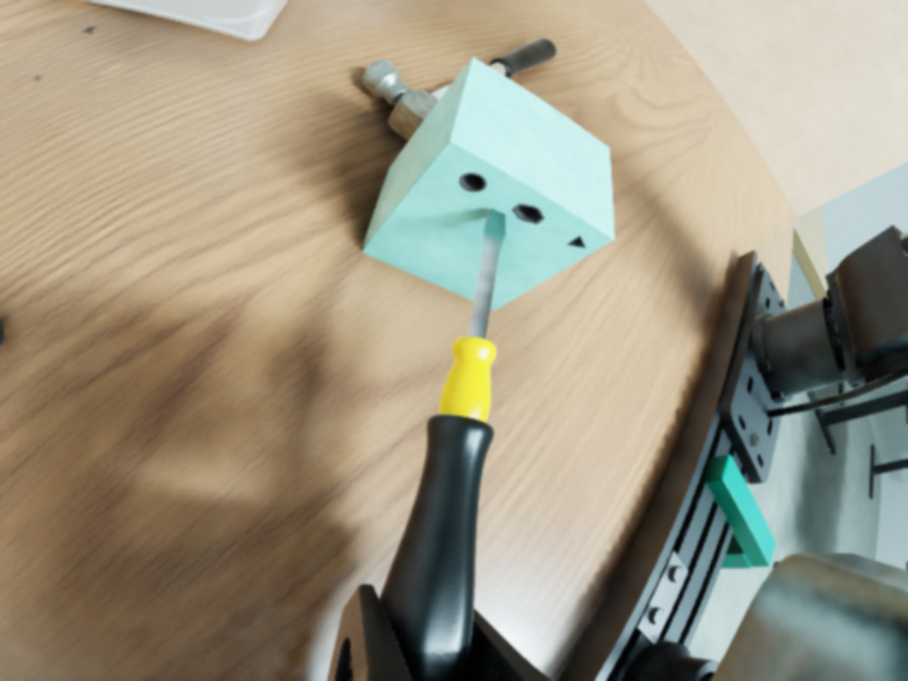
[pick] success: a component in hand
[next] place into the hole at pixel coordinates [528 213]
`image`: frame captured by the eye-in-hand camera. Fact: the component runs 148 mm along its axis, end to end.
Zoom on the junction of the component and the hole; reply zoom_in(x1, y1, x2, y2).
zoom_in(410, 150, 560, 300)
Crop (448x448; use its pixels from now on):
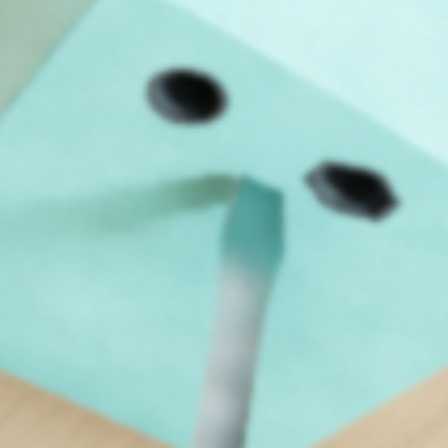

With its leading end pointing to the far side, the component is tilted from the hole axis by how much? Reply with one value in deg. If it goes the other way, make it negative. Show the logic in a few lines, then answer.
If it were straight, the component would be seen about 49° from end-on
It's seen about 53° from end-on
Its back end leans 53 - 49 = 4° to the far side, so its leading end points to the near side
So: -4

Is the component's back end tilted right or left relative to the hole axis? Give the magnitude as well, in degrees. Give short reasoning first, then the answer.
Leading end at (261, 185)
30 mm back along its center line: (219, 430)
If it were straight, that would be at (227, 420)
The difference has a component of 7.0 px left
At about 10.3 px/mm, that's 7.0 / 10.3 = 0.7 mm
Its back end leans asin(0.7 / 30) = 1° that way, so its leading end points right
So: Left, 1°

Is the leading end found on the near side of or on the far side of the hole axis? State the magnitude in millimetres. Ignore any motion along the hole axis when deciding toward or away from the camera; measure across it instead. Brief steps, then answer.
Leading end at (261, 185), hole at (353, 191)
Gap along the axis ≈ 1.2 mm
Pushed straight in, it lands at (262, 177)
Its miss has a component of 2.2 px to the near side
Scale that way ≈ 6.07 px/mm
Offset = 2.2 / 6.07 = 0.4 mm
So: Near side, 0.4 mm

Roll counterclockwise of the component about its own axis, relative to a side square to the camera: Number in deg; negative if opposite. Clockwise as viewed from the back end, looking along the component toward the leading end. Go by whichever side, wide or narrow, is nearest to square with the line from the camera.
-23
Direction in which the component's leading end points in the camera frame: [0.18, -0.92, 0.35]
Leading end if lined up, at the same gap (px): (352, 199)
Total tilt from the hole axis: 4°
